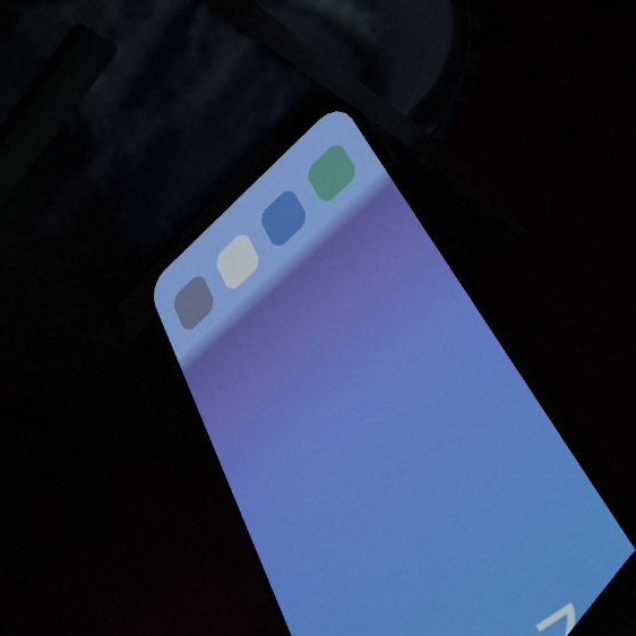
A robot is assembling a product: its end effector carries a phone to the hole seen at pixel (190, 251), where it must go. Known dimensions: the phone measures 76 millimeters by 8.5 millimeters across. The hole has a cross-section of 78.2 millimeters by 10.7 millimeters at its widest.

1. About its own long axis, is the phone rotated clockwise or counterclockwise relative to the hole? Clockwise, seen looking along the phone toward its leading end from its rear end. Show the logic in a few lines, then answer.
Across its leading end, its midline runs from (161, 279) to (339, 106)
Matched to the hole, that would run from (168, 282) to (333, 102)
So it's rolled about 5° clockwise
So: Clockwise

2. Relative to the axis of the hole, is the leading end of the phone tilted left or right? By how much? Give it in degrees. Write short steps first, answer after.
Leading end at (246, 197)
50 mm back along its center line: (324, 345)
If it were straight, that would be at (296, 333)
The difference has a component of 24.4 px right
At about 4.46 px/mm, that's 24.4 / 4.46 = 5.5 mm
Its rear end leans asin(5.5 / 50) = 6° that way, so its leading end points left
So: Left, 6°

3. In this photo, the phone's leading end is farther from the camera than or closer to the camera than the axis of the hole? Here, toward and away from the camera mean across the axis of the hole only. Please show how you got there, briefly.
Leading end at (246, 197), hole at (190, 251)
Gap along the axis ≈ 3.2 mm
Pushed straight in, it lands at (243, 189)
Its miss has a component of 44.3 px closer to the camera
Scale that way ≈ 2.94 px/mm
Offset = 44.3 / 2.94 = 15.1 mm
So: Closer

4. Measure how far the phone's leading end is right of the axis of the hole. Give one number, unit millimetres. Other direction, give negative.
18.4

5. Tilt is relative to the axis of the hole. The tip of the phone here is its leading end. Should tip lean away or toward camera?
away
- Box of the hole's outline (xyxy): [91, 138, 297, 349]
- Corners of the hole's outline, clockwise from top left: (266, 138), (297, 157), (124, 349), (91, 338)
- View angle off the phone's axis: 49°
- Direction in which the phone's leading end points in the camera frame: [-0.43, -0.75, 0.50]
